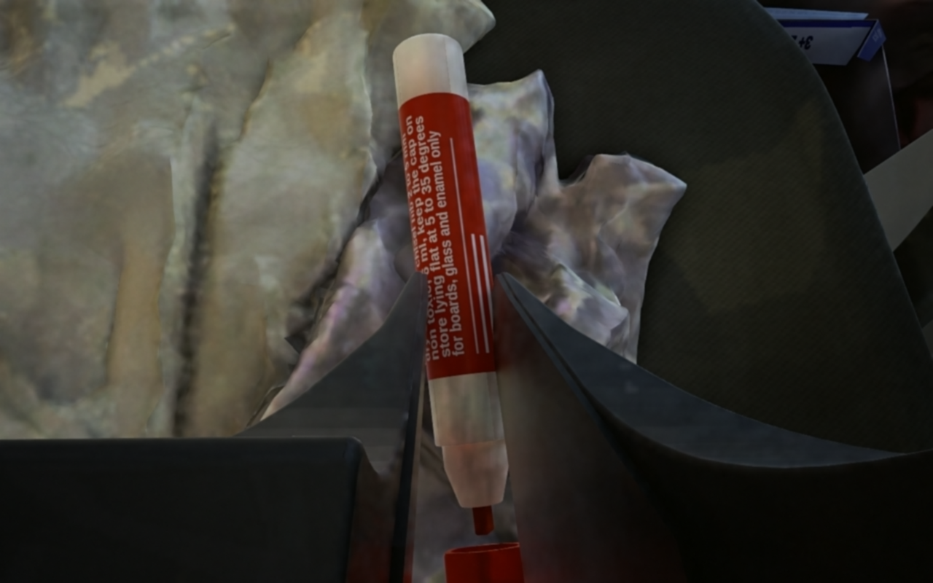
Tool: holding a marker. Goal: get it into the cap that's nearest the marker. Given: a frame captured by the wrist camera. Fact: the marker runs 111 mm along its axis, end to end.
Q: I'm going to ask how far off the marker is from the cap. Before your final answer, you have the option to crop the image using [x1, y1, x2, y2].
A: [370, 343, 610, 583]
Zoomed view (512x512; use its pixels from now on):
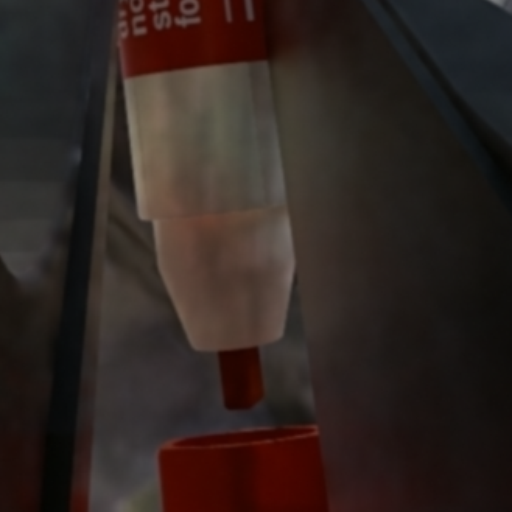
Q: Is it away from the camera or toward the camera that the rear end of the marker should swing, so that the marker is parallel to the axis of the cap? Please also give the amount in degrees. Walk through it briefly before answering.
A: If it were straight, the marker would be seen about 86° from end-on
It's seen about 79° from end-on
Its rear end leans 86 - 79 = 7° toward the camera, so its leading end points away from the camera
Final answer: away, 7°
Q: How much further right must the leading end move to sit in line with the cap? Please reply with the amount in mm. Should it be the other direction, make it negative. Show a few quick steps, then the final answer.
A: Leading end at (245, 405), cap at (244, 437)
Gap along the axis ≈ 2.8 mm
Pushed straight in, it lands at (248, 435)
Its miss has a component of 3.5 px right
Scale that way ≈ 10.26 px/mm
Offset = 3.5 / 10.26 = 0.3 mm
Final answer: -0.3
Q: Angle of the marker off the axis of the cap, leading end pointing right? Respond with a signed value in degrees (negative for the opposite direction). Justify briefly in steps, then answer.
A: Leading end at (245, 405)
30 mm back along its center line: (208, 99)
If it were straight, that would be at (215, 102)
The difference has a component of 6.6 px left
At about 9.63 px/mm, that's 6.6 / 9.63 = 0.7 mm
Its rear end leans asin(0.7 / 30) = 1° that way, so its leading end points right
Final answer: 1
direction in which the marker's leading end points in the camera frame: [0.12, 0.98, -0.17]
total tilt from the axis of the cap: 7°
